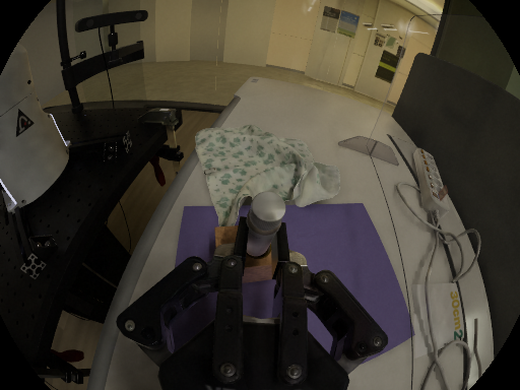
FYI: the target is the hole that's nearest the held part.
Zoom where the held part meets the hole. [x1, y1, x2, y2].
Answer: [140, 170, 300, 330]
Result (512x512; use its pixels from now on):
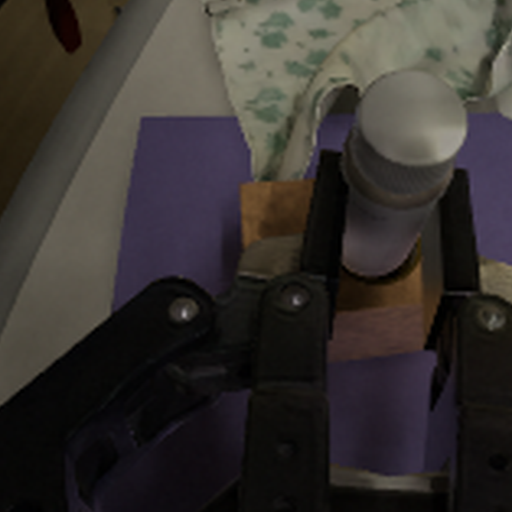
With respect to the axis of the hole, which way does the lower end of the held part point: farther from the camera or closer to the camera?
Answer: Farther
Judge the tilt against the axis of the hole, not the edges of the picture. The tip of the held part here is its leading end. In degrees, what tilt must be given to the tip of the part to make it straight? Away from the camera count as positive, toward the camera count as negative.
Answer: -10.2°
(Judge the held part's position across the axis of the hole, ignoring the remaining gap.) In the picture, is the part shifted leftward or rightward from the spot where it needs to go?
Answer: It's shifted leftward.
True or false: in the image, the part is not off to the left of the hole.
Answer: False
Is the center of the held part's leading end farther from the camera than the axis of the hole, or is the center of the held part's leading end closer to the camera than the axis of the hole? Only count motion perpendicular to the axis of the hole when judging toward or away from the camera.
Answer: Closer
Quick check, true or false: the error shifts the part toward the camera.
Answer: True
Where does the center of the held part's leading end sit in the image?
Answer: (370, 239)
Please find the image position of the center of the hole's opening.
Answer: (376, 244)
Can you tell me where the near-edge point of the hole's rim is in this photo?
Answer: (368, 280)
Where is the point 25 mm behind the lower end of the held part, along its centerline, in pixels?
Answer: (380, 211)
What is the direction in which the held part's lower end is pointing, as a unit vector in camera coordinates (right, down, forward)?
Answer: [-0.12, 0.52, 0.84]
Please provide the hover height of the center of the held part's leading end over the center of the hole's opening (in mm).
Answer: 18.5
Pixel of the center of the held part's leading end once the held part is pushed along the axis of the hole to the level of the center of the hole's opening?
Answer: (364, 265)
